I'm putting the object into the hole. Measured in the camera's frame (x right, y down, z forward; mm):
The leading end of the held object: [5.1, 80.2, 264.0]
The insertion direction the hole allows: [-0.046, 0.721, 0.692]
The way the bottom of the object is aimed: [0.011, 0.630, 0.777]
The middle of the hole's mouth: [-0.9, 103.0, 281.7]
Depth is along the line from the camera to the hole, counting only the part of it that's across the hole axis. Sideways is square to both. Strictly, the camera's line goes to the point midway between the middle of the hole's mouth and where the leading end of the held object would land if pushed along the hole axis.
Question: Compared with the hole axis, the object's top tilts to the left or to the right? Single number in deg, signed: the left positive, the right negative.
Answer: 2.5
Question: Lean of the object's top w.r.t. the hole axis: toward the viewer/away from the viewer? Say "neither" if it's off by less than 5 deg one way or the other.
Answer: Toward
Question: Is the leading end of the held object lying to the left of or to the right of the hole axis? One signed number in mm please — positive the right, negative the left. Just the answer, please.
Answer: 4.3
